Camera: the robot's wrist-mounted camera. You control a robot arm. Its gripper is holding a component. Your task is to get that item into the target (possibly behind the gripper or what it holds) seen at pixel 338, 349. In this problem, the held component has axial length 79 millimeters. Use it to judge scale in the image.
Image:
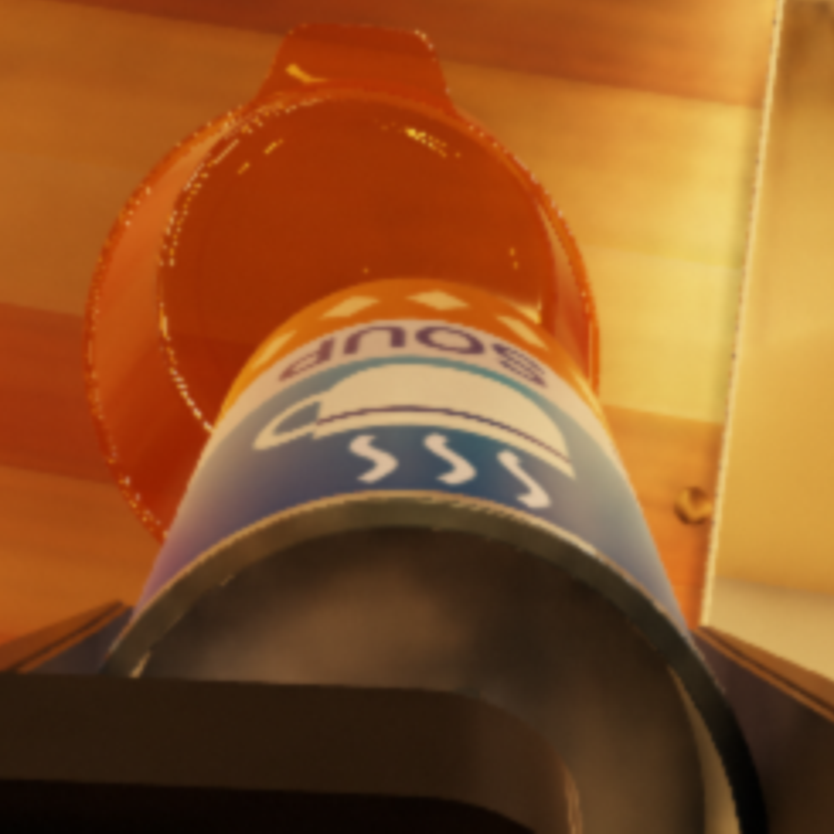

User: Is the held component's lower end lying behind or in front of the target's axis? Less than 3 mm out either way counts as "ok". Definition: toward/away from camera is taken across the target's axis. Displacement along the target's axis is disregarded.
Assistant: Behind
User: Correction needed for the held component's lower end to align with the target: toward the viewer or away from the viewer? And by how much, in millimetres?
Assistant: 18 mm toward
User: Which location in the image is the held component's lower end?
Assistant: (411, 488)
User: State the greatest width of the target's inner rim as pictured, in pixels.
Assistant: 511
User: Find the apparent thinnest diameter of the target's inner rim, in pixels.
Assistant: 489
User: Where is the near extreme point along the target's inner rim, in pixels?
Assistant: (376, 101)
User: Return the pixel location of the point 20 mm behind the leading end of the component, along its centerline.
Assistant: (410, 552)
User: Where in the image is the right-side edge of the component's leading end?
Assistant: (616, 523)
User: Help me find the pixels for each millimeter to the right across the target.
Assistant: 6.2
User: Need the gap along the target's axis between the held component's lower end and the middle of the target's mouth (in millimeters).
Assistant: 3
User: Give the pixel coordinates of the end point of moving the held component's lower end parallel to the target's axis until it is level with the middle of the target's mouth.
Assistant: (412, 481)
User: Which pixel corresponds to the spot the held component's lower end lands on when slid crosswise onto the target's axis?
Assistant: (336, 355)
